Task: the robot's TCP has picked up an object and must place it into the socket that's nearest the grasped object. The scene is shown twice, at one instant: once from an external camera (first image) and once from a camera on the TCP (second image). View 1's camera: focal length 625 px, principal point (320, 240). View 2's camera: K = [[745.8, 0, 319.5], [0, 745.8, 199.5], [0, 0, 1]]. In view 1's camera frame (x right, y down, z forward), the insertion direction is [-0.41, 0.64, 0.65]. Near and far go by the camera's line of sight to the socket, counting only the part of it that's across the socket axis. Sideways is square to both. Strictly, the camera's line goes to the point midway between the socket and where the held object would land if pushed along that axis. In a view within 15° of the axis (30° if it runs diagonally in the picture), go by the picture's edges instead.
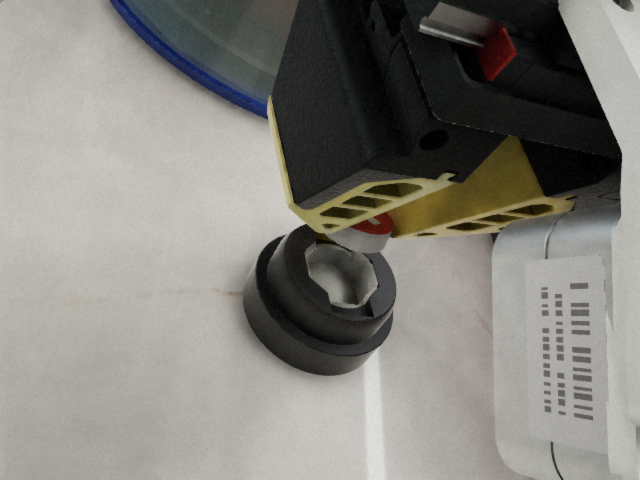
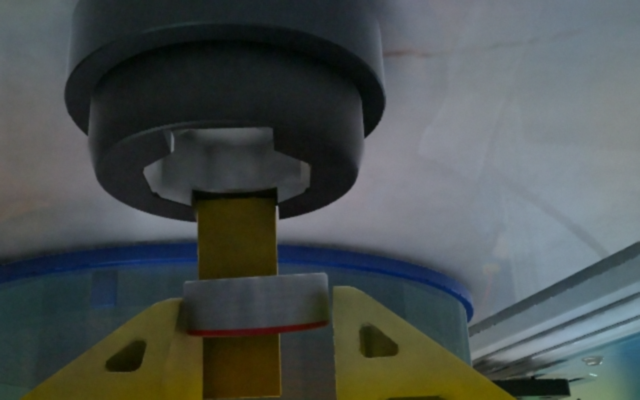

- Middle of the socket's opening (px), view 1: (343, 272)
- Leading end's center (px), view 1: (352, 233)
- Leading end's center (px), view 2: (255, 276)
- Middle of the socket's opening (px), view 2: (227, 176)
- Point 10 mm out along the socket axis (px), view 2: (227, 236)
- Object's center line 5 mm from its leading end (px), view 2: (257, 309)
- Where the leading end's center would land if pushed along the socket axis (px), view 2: (254, 183)
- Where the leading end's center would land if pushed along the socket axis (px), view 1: (330, 264)
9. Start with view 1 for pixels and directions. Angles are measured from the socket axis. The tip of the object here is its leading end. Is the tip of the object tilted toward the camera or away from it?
toward
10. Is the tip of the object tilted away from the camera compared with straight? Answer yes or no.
no
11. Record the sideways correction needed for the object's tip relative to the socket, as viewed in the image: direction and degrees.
Left, 11°
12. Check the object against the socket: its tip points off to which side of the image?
Right
